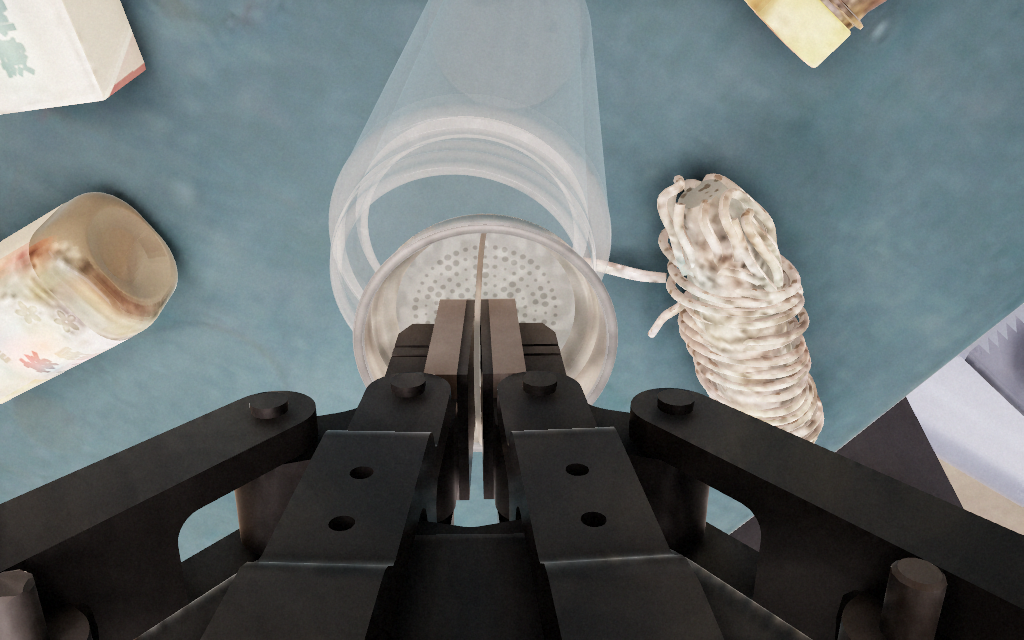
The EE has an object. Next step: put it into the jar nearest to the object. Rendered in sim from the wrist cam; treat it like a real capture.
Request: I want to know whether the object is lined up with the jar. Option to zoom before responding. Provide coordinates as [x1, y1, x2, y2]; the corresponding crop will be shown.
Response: [120, 0, 710, 590]
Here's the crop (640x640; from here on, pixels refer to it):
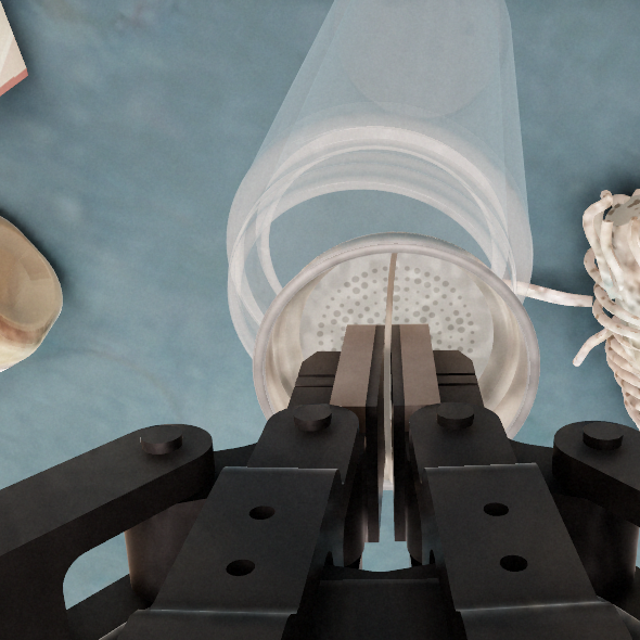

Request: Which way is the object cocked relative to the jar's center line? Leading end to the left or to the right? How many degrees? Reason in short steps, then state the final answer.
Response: Leading end at (396, 337)
10 mm back along its center line: (396, 362)
If it were straight, that would be at (392, 368)
The difference has a component of 3.4 px to the right
At about 5.41 px/mm, that's 3.4 / 5.41 = 0.6 mm
Its rear end leans asin(0.6 / 10) = 3° that way, so its leading end points to the left
=> Left, 3°

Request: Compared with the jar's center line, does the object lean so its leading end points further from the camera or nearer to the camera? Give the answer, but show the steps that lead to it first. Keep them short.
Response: If it were straight, the object would be seen about 35° from end-on
It's seen about 28° from end-on
Its rear end leans 35 - 28 = 7° nearer to the camera, so its leading end points further from the camera
=> Further

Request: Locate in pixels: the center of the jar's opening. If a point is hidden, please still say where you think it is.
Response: (369, 311)

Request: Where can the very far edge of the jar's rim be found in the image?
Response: (354, 411)

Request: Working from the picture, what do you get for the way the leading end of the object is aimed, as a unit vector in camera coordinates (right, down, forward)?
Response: [-0.03, -0.47, 0.88]

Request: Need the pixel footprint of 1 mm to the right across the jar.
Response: 5.0

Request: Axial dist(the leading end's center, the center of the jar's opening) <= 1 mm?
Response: No

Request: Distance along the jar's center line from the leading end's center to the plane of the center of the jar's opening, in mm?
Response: 8.4 mm

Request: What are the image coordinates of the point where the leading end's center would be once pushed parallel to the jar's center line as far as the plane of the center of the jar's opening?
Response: (399, 313)

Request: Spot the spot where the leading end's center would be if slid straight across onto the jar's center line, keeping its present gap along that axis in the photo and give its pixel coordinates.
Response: (365, 334)
